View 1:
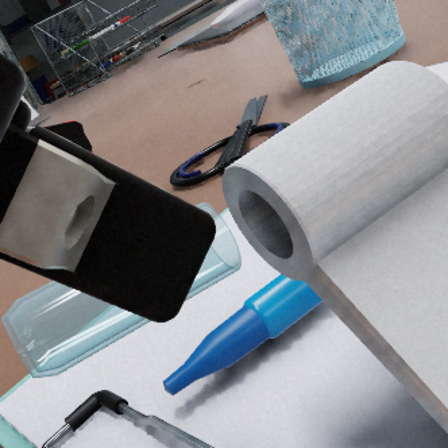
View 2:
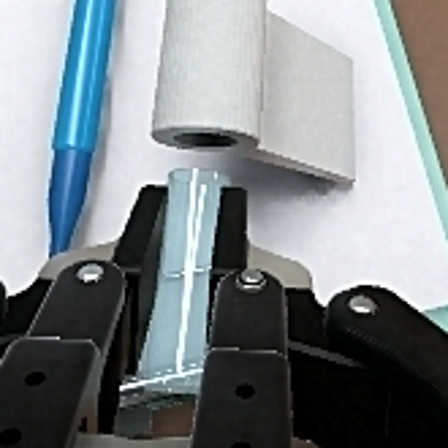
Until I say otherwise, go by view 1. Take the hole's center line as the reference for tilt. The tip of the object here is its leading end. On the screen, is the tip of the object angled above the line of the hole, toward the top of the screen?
No
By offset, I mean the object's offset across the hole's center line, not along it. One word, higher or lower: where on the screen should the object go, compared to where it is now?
lower
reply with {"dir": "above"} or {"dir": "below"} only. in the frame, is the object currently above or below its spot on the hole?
{"dir": "above"}
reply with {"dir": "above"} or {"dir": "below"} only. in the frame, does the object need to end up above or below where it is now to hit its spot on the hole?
{"dir": "below"}
